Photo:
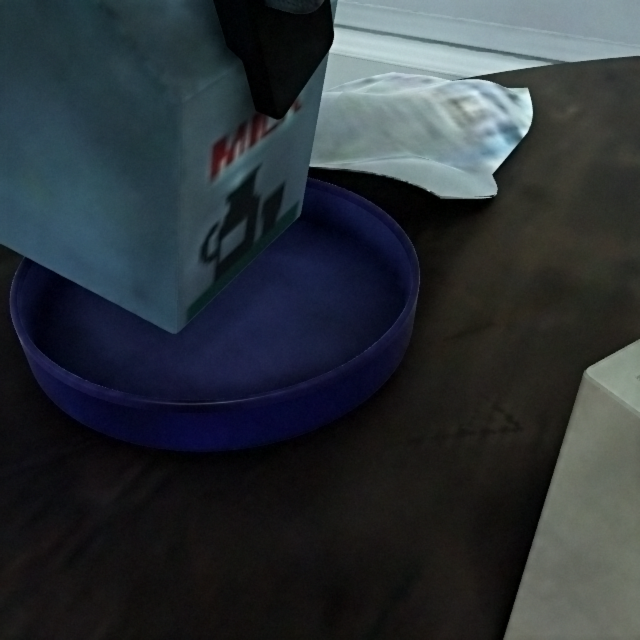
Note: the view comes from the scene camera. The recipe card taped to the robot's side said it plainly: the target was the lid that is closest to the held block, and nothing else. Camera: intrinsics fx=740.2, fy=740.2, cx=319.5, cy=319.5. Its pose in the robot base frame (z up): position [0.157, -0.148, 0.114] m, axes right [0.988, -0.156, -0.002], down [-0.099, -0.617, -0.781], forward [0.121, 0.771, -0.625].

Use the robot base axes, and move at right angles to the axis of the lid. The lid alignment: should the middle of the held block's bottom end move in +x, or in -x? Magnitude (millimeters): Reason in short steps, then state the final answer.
Move right ≈ 13.1 mm, along [1.00, 0.05, 0.00]
Move away from the camera ≈ -6.4 mm, along [-0.05, 1.00, 0.00]
x: 13.1 × 1.0 + -6.4 × -0.05 = 13.4 mm
Answer: 13.4 mm +x
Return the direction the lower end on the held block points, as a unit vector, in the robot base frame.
[-0.10, 0.14, -0.98]
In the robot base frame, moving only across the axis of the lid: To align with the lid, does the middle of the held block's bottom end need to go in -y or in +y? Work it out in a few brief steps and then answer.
Move right ≈ 13.1 mm, along [1.00, 0.05, 0.00]
Move away from the camera ≈ -6.4 mm, along [-0.05, 1.00, 0.00]
y: 13.1 × 0.05 + -6.4 × 1.0 = -5.7 mm
Answer: -y
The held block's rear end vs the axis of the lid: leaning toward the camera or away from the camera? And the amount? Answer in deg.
9° toward
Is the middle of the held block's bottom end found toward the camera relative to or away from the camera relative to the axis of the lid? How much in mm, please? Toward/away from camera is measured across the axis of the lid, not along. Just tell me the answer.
6.4 mm away
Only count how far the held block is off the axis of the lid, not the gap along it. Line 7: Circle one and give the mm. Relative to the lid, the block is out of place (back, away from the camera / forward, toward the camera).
Back, away from the camera, 6.4 mm
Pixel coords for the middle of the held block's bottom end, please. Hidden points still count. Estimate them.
[157, 228]
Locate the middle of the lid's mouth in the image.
[219, 262]
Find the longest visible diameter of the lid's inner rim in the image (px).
397
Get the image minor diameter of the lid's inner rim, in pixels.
225
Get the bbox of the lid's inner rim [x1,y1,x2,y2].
[16, 171, 413, 399]
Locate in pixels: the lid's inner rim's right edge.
[405, 240]
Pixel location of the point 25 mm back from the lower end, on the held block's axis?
[153, 135]
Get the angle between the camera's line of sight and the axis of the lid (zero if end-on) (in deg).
56
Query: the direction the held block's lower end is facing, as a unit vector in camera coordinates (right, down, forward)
[-0.12, 0.69, 0.71]
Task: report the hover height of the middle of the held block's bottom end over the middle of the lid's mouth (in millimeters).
7.0
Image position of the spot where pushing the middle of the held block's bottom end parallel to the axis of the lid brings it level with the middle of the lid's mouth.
[161, 253]
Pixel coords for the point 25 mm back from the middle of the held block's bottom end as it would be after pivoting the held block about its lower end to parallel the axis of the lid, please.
[141, 127]
